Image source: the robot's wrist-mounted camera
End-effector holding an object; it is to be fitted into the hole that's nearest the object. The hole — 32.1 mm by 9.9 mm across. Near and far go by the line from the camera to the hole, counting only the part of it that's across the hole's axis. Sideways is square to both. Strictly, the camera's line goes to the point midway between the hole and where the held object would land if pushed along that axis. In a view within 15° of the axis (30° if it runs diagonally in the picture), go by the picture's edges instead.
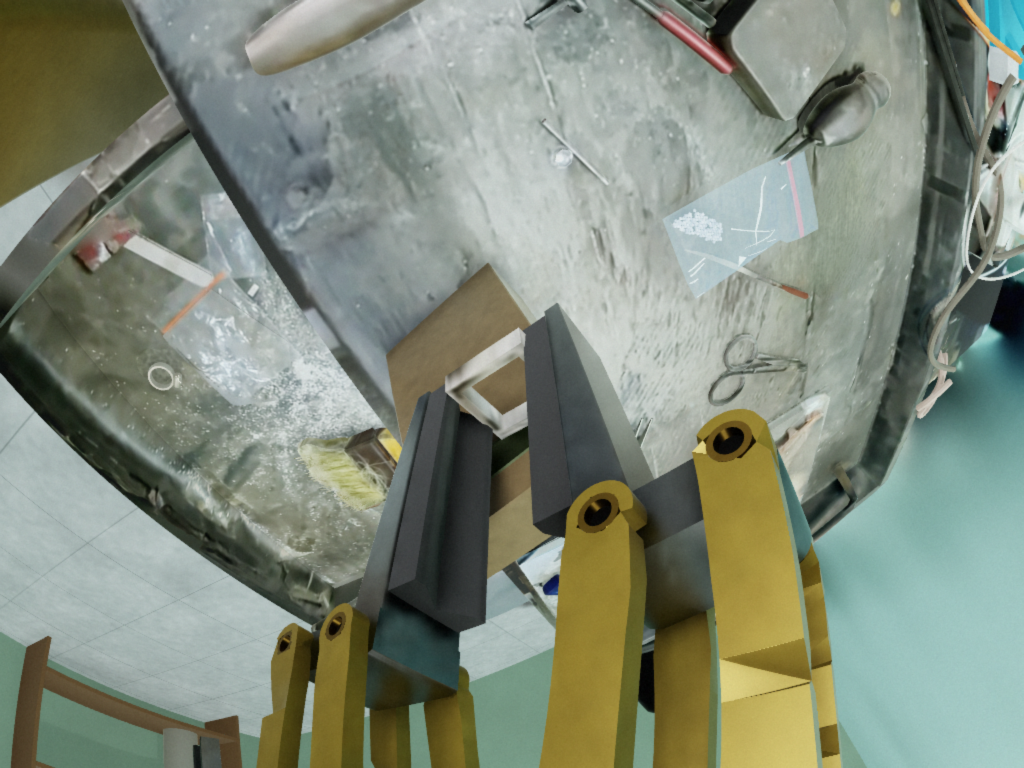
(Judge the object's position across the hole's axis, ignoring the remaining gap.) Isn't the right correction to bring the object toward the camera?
No
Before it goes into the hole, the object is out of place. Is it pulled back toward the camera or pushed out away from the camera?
Pulled back
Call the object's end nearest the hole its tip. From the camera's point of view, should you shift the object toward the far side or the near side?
The far side
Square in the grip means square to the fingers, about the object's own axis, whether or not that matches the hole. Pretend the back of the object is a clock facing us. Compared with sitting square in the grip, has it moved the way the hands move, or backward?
It has moved the way the hands move, 5°.
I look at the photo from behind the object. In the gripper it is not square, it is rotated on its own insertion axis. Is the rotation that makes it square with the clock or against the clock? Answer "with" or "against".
against
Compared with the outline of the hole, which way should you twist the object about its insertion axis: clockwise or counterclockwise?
Twist it counterclockwise.
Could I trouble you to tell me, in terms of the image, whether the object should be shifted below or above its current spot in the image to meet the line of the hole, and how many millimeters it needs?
Below, 13.6 mm
